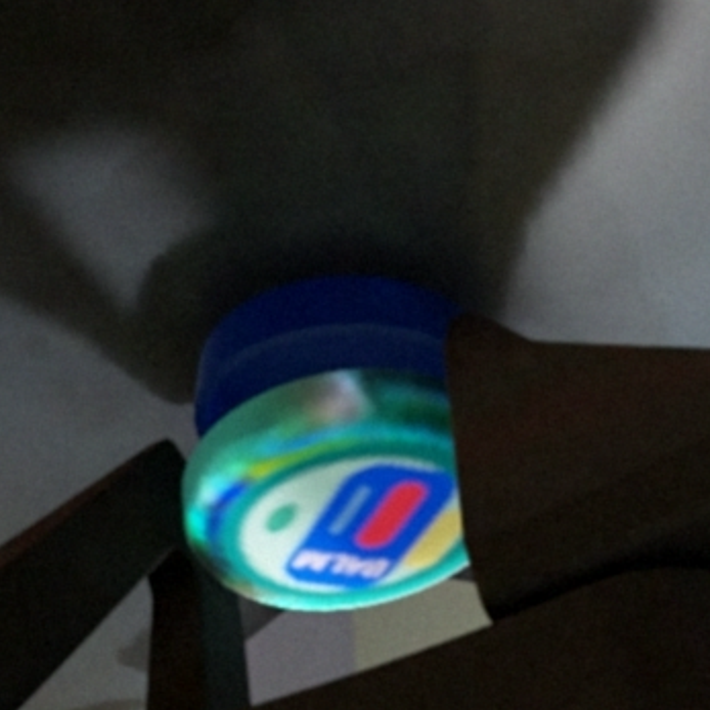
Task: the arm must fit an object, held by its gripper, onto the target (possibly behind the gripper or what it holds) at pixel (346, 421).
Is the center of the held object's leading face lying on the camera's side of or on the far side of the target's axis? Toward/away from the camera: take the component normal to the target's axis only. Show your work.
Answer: Leading end at [347, 481], target at [346, 421]
Gap along the axis ≈ 7.1 mm
Pushed straight on, it lands at [344, 429]
Its miss has a component of 8.1 px away from the camera
Scale that way ≈ 4.94 px/mm
Offset = 8.1 / 4.94 = 1.6 mm
Answer: far side

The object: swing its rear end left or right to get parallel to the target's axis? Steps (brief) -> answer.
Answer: Leading end at [347, 481]
10 mm back along its center line: [362, 554]
If it were straight, that would be at [351, 559]
The difference has a component of 11.2 px right
At about 9.56 px/mm, that's 11.2 / 9.56 = 1.2 mm
Its rear end leans asin(1.2 / 10) = 7° that way, so its leading end points left
Answer: left

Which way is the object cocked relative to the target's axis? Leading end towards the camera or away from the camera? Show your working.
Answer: Leading end at [347, 481]
10 mm back along its center line: [362, 554]
If it were straight, that would be at [351, 559]
The difference has a component of 4.1 px towards the camera
At about 4.33 px/mm, that's 4.1 / 4.33 = 0.9 mm
Its rear end leans asin(0.9 / 10) = 5° that way, so its leading end points away from the camera
Answer: away

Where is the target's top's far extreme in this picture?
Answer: [350, 499]

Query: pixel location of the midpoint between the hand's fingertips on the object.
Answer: [332, 425]

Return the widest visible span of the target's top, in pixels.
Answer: 307

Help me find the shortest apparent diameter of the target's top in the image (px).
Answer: 175

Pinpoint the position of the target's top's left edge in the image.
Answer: [193, 426]

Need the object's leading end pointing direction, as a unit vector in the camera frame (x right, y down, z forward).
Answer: [-0.15, -0.52, 0.84]

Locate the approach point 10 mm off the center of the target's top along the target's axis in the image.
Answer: [350, 495]
